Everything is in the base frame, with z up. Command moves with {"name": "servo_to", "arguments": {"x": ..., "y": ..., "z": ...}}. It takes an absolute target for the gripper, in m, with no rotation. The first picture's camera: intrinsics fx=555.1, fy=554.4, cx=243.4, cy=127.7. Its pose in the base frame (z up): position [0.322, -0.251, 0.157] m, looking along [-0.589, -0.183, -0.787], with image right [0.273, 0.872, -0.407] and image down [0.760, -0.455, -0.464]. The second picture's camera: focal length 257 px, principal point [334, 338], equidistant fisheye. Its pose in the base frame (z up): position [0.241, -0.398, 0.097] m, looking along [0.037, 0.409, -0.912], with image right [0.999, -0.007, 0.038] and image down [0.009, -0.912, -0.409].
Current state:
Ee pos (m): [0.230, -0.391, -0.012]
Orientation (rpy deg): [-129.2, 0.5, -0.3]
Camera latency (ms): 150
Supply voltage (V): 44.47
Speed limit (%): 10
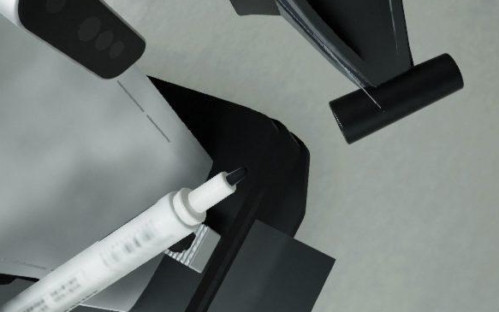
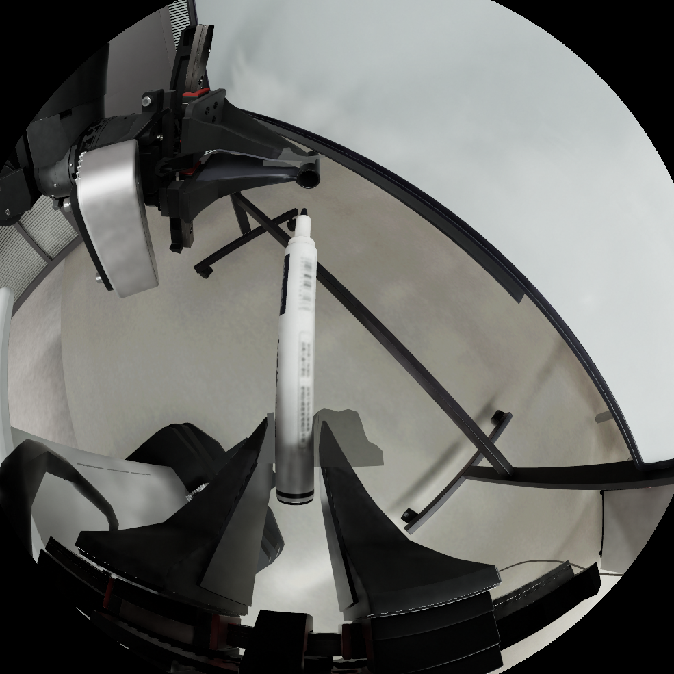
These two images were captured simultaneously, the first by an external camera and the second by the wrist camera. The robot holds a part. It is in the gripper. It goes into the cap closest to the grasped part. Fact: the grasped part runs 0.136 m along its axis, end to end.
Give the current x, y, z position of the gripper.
[0.230, -0.391, -0.012]
